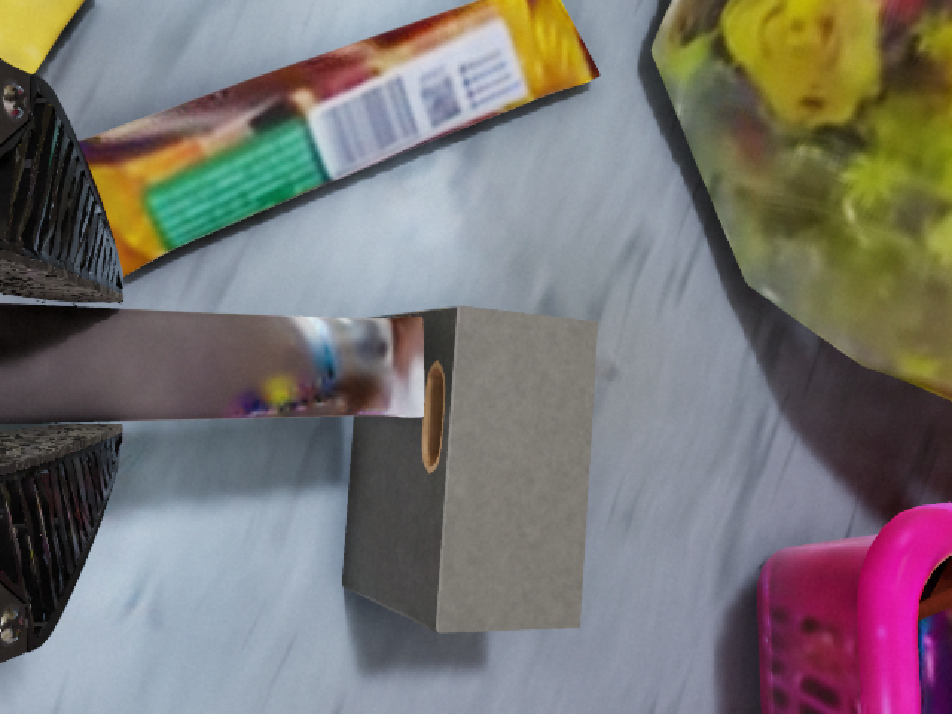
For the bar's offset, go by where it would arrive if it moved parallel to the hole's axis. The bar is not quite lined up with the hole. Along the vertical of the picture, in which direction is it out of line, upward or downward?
Upward

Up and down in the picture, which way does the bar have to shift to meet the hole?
Down

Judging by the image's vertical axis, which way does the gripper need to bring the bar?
Down

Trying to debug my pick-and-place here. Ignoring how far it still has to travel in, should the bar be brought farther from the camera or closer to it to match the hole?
Farther

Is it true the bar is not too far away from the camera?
Yes

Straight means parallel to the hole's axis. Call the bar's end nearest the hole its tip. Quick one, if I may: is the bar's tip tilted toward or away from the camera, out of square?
Away

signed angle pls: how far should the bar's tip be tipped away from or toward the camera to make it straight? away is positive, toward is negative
-12°

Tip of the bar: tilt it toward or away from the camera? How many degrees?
Toward, 12°

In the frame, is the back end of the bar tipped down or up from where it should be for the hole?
down

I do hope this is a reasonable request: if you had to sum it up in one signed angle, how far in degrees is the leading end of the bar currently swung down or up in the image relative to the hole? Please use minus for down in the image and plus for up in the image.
+4°
